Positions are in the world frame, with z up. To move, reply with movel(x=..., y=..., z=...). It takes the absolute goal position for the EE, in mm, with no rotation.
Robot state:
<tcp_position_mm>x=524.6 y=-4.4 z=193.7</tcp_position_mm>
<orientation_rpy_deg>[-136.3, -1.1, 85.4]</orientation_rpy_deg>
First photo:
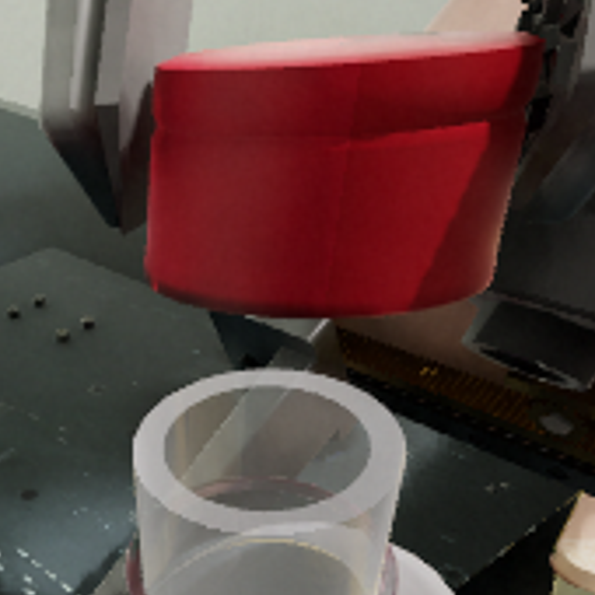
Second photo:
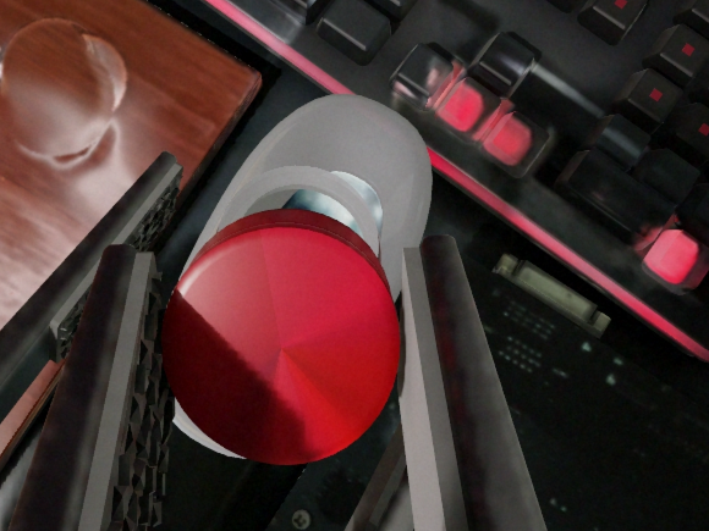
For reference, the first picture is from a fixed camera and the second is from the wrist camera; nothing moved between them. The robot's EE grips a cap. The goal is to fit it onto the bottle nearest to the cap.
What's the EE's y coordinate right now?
-4.4 mm

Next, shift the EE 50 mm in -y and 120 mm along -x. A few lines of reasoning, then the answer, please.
Now at x=524.6 y=-4.4 z=193.7
Move by x=-120.0 y=-50.0 z=0.0
x: 524.6 - 120.0 = 404.6
y: -4.4 - 50.0 = -54.4
z: 193.7 + 0.0 = 193.7
Answer: movel(x=404.6, y=-54.4, z=193.7)

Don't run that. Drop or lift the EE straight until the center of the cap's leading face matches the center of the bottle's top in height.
movel(x=524.6, y=-4.4, z=181.5)
